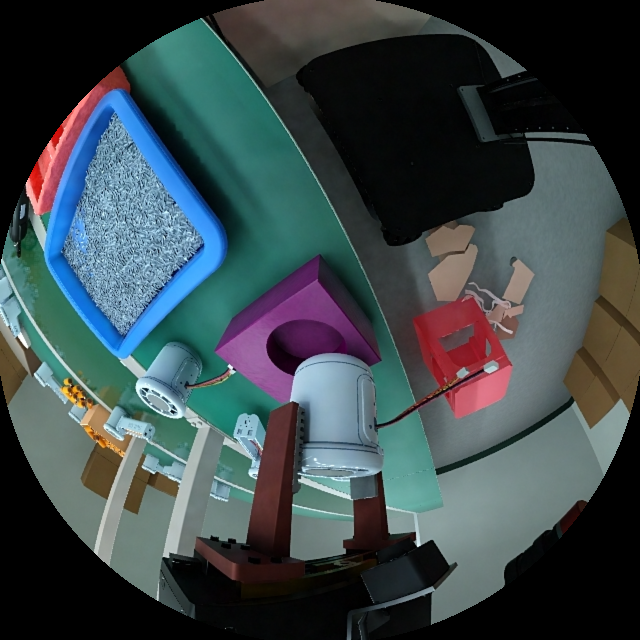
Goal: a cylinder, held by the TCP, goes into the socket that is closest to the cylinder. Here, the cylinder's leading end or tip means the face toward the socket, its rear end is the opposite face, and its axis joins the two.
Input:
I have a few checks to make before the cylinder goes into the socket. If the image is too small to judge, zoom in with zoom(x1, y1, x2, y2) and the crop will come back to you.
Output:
zoom(200, 290, 440, 530)
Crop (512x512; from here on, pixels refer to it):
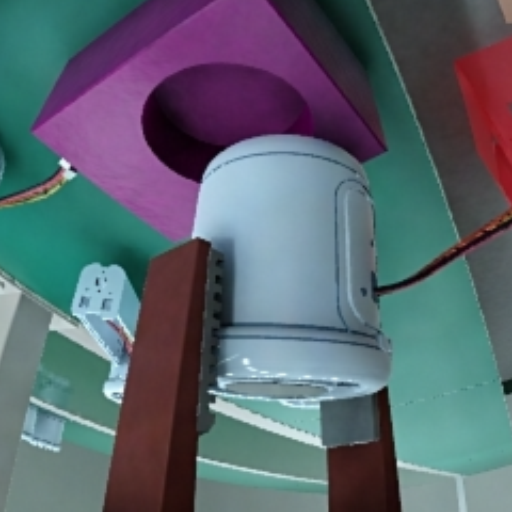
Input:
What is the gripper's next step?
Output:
Swing the cylinder's rear end 2° right and 9° closer to the camera, pivoting on its leading end. Shift the cylinder 0.0185 m left and 0.0116 m closer to the camera. Then guide it straight in.
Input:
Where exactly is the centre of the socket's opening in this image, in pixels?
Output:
[226, 132]
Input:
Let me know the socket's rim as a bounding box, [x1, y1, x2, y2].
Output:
[141, 62, 313, 187]
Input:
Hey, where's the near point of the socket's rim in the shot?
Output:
[225, 61]
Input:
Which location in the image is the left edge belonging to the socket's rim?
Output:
[141, 128]
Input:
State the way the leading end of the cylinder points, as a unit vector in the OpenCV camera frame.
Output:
[0.07, -0.69, 0.72]
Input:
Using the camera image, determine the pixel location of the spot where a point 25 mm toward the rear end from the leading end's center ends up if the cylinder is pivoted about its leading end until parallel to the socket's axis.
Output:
[287, 247]
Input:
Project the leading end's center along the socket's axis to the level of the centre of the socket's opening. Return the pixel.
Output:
[285, 160]
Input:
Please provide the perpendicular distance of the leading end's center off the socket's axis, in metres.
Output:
0.0218
